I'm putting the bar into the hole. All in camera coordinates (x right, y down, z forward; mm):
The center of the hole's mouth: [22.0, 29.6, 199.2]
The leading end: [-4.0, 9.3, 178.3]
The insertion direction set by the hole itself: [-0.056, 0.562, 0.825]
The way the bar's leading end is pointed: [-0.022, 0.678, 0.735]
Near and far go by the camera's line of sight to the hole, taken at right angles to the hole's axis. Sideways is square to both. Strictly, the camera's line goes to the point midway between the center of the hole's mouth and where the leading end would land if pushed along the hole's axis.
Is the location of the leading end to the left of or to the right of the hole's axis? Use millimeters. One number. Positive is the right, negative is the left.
-28

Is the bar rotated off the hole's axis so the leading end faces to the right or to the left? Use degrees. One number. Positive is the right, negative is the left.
4

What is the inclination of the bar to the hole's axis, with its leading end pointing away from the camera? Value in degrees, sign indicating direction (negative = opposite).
-8
